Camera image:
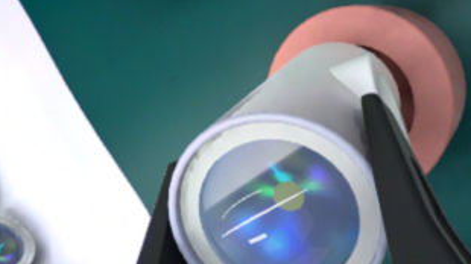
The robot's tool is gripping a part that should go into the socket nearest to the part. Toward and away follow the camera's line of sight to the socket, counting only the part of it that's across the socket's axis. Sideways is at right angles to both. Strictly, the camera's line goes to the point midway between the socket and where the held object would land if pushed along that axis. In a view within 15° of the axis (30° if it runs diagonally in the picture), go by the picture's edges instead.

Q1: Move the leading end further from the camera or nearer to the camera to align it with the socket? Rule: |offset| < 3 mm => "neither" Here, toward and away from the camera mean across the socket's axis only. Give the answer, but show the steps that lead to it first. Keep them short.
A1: Leading end at (336,104), socket at (353,106)
Gap along the axis ≈ 10.2 mm
Pushed straight in, it lands at (345,100)
Its miss has a component of 4.0 px further from the camera
Scale that way ≈ 2.37 px/mm
Offset = 4.0 / 2.37 = 1.7 mm
=> neither
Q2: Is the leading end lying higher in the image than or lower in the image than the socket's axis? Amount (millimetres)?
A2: higher, 3.9 mm
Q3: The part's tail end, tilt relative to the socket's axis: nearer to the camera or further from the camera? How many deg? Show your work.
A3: Leading end at (336,104)
50 mm back along its center line: (313,148)
If it were straight, that would be at (281,134)
The difference has a component of 19.0 px nearer to the camera
At about 3.04 px/mm, that's 19.0 / 3.04 = 6.2 mm
Its tail end leans asin(6.2 / 50) = 7° that way, so its leading end points further from the camera
=> nearer, 7 degrees
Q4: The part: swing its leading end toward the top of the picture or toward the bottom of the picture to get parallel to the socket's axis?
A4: down
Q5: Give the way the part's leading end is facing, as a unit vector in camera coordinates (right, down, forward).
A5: [0.18, -0.33, 0.93]
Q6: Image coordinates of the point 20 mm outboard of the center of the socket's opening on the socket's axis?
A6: (336,116)
